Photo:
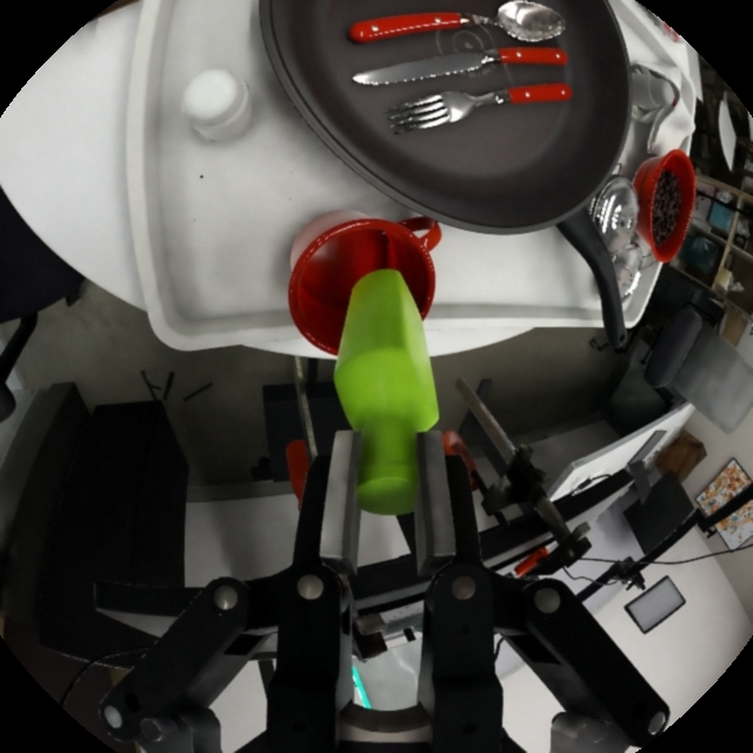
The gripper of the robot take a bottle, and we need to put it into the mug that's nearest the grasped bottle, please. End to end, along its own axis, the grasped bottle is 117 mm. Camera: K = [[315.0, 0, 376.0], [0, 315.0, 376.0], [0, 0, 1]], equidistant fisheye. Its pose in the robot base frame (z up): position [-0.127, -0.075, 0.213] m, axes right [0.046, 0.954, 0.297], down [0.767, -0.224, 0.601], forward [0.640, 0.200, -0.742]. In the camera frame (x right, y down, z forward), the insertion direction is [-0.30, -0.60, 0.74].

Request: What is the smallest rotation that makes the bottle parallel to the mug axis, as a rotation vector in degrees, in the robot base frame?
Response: [-19, 2, 0]
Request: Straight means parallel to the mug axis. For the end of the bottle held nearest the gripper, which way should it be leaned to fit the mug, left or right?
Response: right
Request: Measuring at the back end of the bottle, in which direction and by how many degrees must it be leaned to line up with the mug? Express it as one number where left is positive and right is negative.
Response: -19°
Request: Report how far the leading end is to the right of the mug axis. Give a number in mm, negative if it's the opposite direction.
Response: 8.5
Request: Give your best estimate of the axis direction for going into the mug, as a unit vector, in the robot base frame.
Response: [0.00, 0.00, -1.00]
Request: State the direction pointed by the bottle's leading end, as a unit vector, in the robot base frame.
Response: [0.03, 0.32, -0.95]
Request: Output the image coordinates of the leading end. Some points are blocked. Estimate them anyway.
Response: x=388, y=305
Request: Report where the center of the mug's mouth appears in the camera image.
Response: x=366, y=296
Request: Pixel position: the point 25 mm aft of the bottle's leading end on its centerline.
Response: x=388, y=327
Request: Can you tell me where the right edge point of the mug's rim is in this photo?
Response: x=429, y=289
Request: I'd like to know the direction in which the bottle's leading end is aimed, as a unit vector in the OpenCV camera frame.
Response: [0.03, -0.62, 0.78]
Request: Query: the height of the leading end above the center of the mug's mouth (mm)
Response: 14.9 mm
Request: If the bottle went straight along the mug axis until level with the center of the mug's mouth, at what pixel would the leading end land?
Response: x=380, y=295
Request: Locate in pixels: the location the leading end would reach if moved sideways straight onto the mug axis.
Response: x=373, y=306
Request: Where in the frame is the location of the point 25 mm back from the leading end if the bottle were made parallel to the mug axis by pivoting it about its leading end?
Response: x=405, y=326
